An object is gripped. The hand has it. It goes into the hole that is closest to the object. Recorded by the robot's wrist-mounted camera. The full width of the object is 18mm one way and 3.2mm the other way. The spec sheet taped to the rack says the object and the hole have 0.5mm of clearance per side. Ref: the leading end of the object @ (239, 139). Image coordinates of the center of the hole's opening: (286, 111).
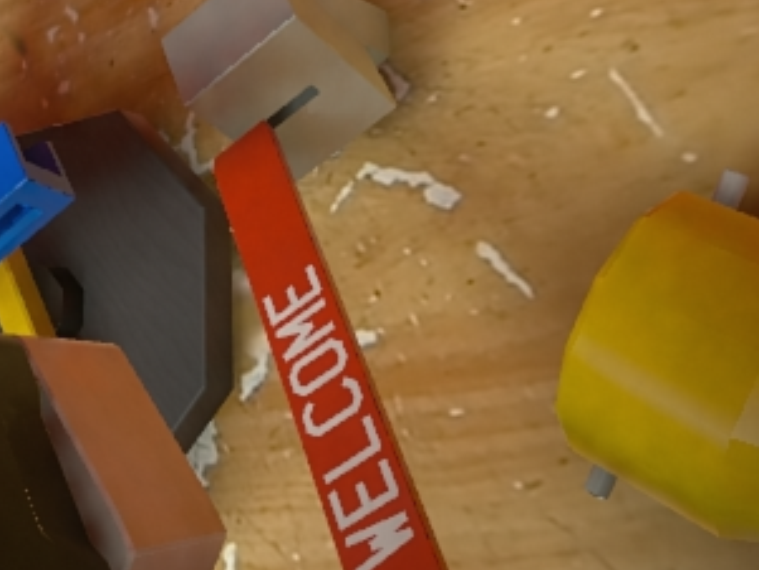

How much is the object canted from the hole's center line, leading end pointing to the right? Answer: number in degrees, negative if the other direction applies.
1.3

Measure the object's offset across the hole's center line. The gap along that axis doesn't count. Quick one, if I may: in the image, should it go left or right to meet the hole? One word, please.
right

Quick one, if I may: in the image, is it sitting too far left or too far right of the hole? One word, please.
left

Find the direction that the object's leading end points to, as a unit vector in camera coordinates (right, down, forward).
[-0.22, -0.66, 0.72]

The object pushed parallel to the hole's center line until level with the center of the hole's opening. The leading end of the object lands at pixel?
(236, 131)

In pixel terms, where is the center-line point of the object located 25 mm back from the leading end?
(266, 214)

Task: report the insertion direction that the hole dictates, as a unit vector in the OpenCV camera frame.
[-0.24, -0.65, 0.72]

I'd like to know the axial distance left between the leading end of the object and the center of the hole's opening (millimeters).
3.1

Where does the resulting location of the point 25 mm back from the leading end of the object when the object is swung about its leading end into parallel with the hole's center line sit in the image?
(268, 213)

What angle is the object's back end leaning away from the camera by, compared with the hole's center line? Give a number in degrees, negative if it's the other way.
0.2

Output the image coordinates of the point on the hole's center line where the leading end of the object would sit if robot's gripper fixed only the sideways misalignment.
(290, 120)
